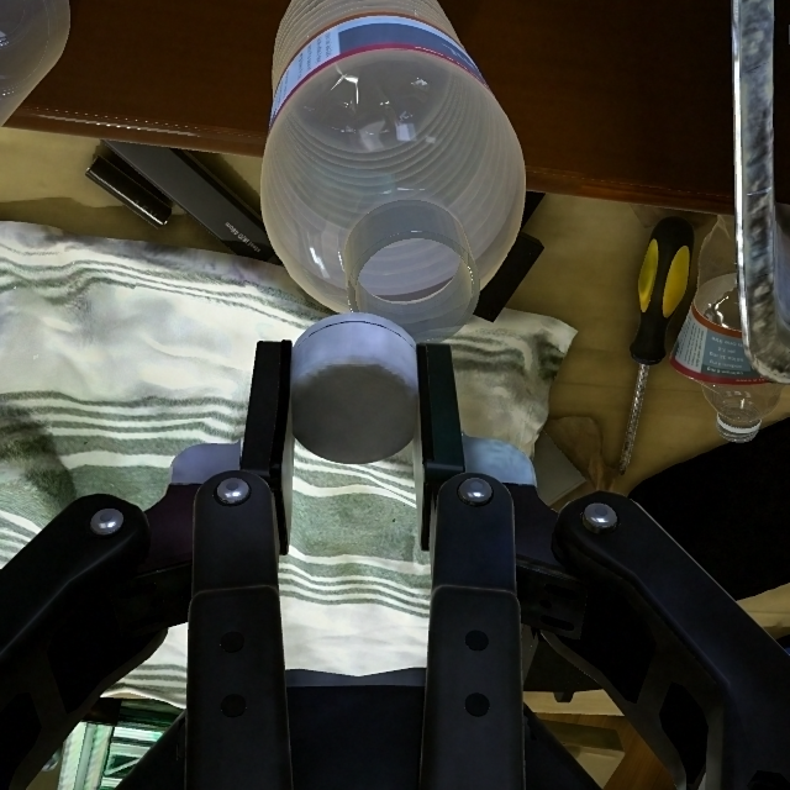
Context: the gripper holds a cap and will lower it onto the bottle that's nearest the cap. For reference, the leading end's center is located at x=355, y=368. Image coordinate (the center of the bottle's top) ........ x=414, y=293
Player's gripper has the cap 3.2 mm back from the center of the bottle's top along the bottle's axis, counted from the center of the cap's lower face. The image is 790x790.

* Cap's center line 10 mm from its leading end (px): x=354, y=397
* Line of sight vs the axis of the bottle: 28 deg
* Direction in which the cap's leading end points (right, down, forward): [-0.02, -0.58, 0.81]

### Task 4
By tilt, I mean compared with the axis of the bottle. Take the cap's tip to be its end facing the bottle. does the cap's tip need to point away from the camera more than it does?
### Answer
yes

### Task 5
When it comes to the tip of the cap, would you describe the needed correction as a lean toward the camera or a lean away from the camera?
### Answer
Away

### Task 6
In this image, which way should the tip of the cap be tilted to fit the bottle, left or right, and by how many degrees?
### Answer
Left, 4 degrees

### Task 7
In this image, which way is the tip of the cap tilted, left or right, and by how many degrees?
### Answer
Right, 4 degrees

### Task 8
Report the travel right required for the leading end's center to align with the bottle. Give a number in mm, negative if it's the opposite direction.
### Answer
14

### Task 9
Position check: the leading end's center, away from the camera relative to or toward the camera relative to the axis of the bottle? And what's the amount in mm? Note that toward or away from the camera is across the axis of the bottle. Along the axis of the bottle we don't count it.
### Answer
13 mm away

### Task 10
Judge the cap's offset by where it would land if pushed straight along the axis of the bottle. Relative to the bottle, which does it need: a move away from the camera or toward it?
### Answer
toward

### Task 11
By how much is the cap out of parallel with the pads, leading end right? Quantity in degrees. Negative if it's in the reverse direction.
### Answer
1
